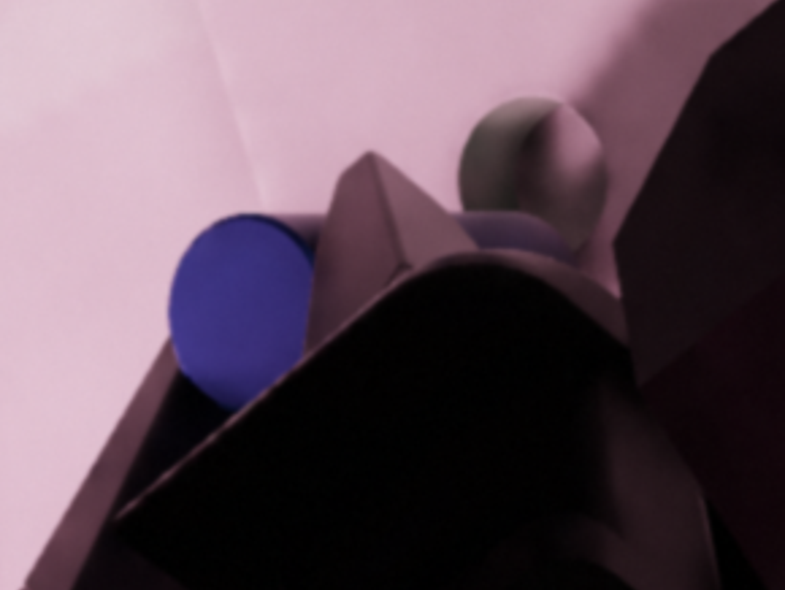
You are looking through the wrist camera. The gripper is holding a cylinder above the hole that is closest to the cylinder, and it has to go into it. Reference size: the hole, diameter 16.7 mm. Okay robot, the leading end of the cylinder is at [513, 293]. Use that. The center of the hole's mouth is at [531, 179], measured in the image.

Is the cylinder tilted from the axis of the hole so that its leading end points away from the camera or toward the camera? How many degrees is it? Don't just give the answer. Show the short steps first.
If it were straight, the cylinder would be seen about 26° from end-on
It's seen about 27° from end-on
Its back end leans 27 - 26 = 1° away from the camera, so its leading end points toward the camera
Final answer: toward, 1°
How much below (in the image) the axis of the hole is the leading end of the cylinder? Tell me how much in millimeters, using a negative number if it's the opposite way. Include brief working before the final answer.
Leading end at [513, 293], hole at [531, 179]
Gap along the axis ≈ 3.6 mm
Pushed straight in, it lands at [528, 291]
Its miss has a component of 111.8 px down in the image
Scale that way ≈ 10.01 px/mm
Offset = 111.8 / 10.01 = 11.2 mm
Final answer: 11.2
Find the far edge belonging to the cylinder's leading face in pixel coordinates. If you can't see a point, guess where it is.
[443, 294]
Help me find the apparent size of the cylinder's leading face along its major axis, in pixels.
164 px
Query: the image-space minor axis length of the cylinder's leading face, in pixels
141 px
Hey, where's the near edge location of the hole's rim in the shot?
[607, 175]
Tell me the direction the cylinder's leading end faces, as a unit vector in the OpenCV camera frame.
[0.49, 0.18, 0.85]
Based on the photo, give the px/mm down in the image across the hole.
9.9
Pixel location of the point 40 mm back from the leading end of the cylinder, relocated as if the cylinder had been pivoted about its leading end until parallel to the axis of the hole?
[311, 311]
